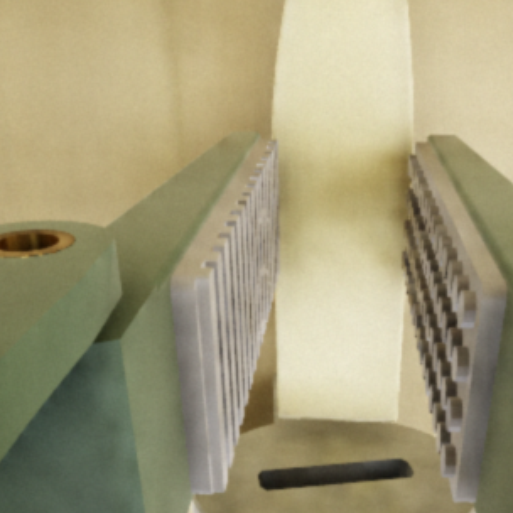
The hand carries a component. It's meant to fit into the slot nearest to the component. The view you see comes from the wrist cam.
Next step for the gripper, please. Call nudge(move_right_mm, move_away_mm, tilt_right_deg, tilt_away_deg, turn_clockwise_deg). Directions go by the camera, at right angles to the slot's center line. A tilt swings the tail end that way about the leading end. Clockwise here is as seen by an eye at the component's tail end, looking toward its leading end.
nudge(-0.2, -17.8, -1, -2, -13)

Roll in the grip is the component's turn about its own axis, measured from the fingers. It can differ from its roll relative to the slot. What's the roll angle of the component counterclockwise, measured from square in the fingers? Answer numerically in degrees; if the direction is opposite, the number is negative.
-1
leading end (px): [337, 419]
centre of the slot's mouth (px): [336, 473]
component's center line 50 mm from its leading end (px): [343, 135]
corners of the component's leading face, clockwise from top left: [279, 414], [396, 417], [397, 424], [277, 421]
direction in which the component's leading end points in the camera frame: [-0.01, 0.93, 0.37]
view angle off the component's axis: 68°
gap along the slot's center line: 2.2 mm
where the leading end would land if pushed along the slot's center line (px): [337, 429]
